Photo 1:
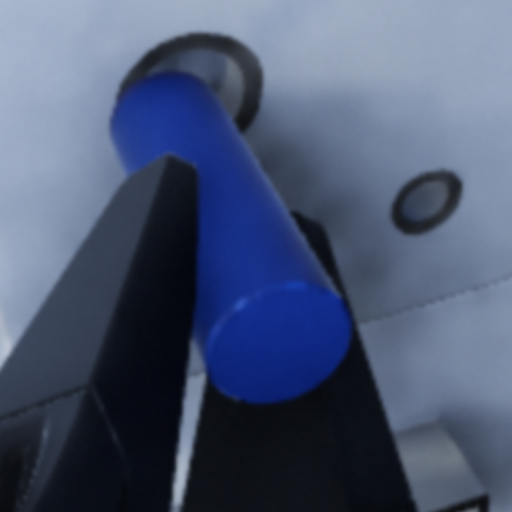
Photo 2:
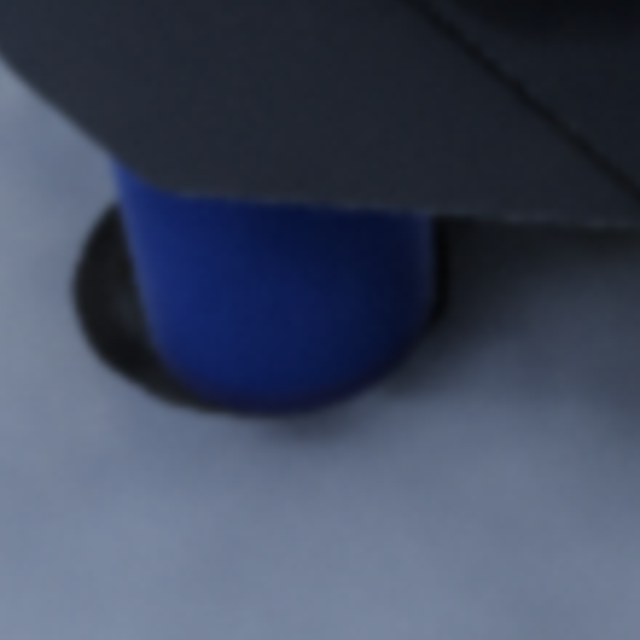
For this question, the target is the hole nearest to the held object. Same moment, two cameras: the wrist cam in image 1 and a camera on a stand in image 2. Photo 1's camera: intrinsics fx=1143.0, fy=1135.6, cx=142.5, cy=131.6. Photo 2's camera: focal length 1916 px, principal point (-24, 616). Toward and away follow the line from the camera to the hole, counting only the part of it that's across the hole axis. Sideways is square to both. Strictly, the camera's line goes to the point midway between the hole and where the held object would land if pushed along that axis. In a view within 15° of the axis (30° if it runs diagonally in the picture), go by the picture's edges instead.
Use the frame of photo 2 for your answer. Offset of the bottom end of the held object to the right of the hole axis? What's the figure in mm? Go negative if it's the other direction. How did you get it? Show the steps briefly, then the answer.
Leading end at (289, 306), hole at (260, 274)
Gap along the axis ≈ 1.4 mm
Pushed straight in, it lands at (289, 322)
Its miss has a component of 28.1 px to the right
Scale that way ≈ 17.41 px/mm
Offset = 28.1 / 17.41 = 1.6 mm
Answer: 1.6

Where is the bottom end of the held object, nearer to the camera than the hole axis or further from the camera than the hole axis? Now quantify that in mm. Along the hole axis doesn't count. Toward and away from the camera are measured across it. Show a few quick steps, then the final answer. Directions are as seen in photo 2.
Photo 2: leading end at (289, 306), hole at (260, 274)
Photo 1: leading end at (164, 120), hole at (189, 102)
Let g be the gap along the axis, d the offset away from photo 2's camera, and s the offset to the right in photo 2
s ≈ 1.6 mm
In photo 2 it looks -1.9 mm out along the axis: 0.71 g + 0.71 d - 0.01 s = -1.9
In photo 1 it looks -4.3 mm across the axis (right is positive): 0.88 d - 0.48 s = -4.3
Solving: g = 1.4 mm, d = -4.0 mm
Answer: 4.0 mm nearer
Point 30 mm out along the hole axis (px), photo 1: (268, 231)
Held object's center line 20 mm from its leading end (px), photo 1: (203, 196)
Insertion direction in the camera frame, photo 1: [-0.28, -0.54, 0.79]
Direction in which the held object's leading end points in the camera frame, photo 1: [-0.22, -0.49, 0.85]
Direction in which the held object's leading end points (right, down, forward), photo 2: [0.23, 0.52, 0.83]
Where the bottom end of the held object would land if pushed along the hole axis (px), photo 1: (161, 115)

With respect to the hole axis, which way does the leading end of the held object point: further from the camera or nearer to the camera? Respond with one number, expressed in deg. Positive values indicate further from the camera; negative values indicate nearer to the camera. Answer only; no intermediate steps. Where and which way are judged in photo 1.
5

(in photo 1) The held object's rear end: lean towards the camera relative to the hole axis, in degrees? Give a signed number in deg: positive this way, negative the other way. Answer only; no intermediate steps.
5
